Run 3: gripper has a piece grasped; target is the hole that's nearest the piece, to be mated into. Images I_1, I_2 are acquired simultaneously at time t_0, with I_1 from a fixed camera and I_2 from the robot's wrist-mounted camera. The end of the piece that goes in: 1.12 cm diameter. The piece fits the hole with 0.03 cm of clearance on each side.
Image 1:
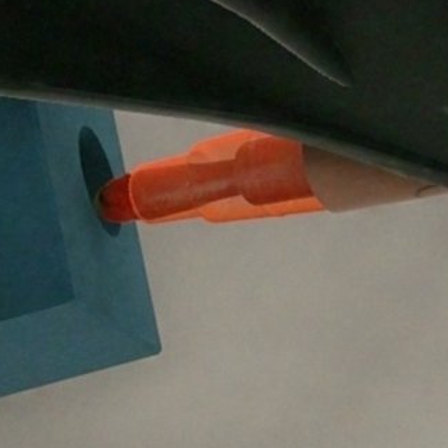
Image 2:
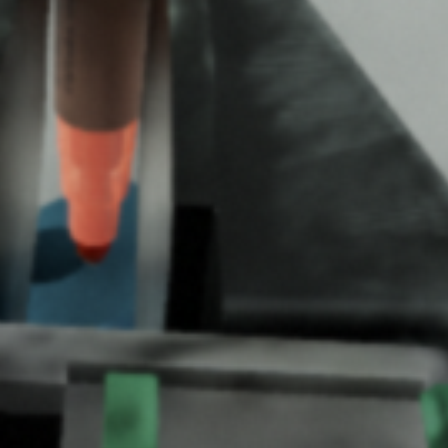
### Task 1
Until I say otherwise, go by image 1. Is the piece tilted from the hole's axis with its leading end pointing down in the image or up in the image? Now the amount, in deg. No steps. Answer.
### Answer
4° up
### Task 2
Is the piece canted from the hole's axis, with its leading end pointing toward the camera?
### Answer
No
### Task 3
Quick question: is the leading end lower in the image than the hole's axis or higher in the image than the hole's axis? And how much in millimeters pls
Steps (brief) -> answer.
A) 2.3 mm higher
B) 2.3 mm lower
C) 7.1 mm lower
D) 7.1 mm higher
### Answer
Leading end at [95, 206], hole at [99, 181]
Gap along the axis ≈ 0.6 mm
Pushed straight in, it lands at [89, 208]
Its miss has a component of 22.7 px down in the image
Scale that way ≈ 9.87 px/mm
Offset = 22.7 / 9.87 = 2.3 mm
So: B
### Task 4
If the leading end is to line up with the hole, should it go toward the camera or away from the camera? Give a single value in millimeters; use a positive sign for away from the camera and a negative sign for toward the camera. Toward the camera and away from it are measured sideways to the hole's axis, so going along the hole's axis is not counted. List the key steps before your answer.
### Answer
Image 1: leading end at [95, 206], hole at [99, 181]
Image 2: leading end at [93, 261], hole at [47, 255]
Let g be the gap along the axis, d the offset away from image 1's camera, and s the offset downward in image 1
s ≈ 2.3 mm
In image 1 it looks -1.1 mm out along the axis: 0.97 g + 0.25 d = -1.1
In image 2 it looks 5.4 mm across the axis (right is positive): -0.5 d + 0.87 s = 5.4
Solving: g = 0.6 mm, d = -6.8 mm
So: 6.8
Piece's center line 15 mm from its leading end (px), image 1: [224, 181]
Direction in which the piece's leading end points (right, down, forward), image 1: [-0.87, 0.15, 0.47]
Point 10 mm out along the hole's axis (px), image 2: [31, 192]
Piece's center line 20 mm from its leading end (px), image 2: [97, 144]
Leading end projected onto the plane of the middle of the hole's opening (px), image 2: [94, 265]
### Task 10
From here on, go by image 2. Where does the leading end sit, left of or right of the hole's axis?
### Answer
Right
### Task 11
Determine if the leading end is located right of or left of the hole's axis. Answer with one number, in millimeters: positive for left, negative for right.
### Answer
-5.5
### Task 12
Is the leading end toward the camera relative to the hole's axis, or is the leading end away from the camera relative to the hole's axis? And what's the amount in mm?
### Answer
4.8 mm toward
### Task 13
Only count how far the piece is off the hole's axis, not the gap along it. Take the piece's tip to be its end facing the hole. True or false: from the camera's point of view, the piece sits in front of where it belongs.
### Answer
True
